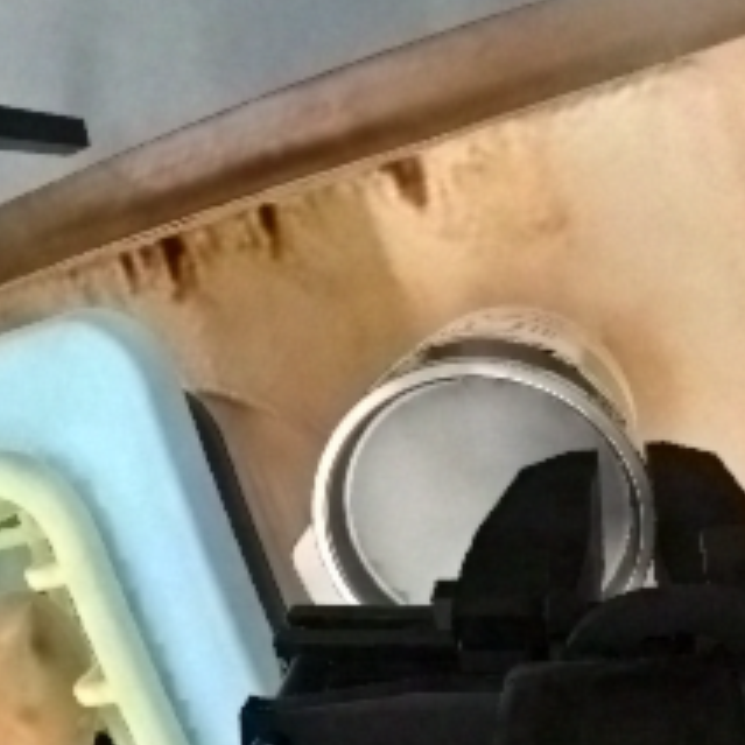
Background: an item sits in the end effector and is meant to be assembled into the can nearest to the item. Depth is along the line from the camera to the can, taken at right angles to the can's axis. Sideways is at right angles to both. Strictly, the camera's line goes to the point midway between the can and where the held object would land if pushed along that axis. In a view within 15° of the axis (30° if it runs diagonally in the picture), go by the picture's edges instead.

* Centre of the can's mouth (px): [487, 483]
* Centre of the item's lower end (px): [486, 509]
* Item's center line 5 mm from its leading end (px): [482, 519]
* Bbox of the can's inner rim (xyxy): [346, 338, 633, 616]
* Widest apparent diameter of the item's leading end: 293 px
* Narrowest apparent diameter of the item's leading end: 263 px
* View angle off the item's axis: 24°
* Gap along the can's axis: 12.0 mm
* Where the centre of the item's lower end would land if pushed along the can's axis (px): [494, 490]
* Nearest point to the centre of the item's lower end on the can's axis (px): [479, 500]
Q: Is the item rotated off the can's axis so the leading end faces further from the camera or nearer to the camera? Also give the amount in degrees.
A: Nearer, 5°
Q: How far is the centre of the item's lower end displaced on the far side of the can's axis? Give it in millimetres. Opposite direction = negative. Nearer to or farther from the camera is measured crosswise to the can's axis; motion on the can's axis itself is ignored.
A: 0.9
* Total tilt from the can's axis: 5°
